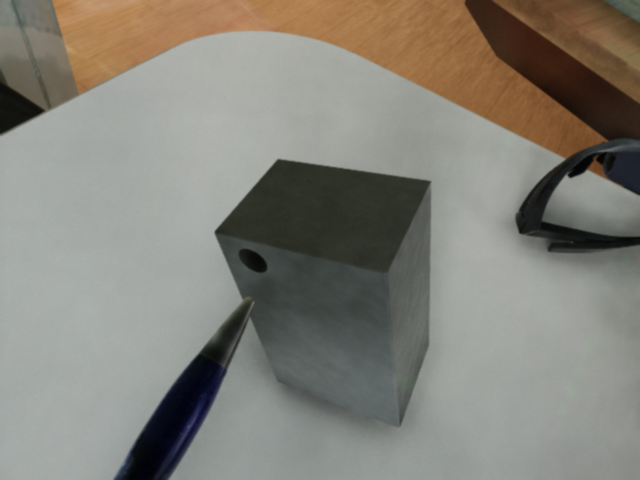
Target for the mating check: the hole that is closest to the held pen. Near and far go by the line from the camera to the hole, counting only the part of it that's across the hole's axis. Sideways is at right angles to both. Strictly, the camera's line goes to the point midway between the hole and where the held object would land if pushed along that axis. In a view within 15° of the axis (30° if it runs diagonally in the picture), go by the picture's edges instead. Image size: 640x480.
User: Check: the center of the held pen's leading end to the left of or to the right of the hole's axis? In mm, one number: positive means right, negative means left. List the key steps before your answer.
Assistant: Leading end at (251, 298), hole at (252, 260)
Gap along the axis ≈ 10.4 mm
Pushed straight in, it lands at (270, 271)
Its miss has a component of 20.4 px right
Scale that way ≈ 3.54 px/mm
Offset = 20.4 / 3.54 = 5.8 mm
Final answer: 5.8

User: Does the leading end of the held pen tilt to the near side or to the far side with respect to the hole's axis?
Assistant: near side
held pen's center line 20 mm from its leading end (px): (210, 366)
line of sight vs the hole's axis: 59°
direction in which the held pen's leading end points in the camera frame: [0.45, -0.79, 0.42]
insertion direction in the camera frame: [0.43, -0.66, 0.61]
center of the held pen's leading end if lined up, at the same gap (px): (232, 287)
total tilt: 13°
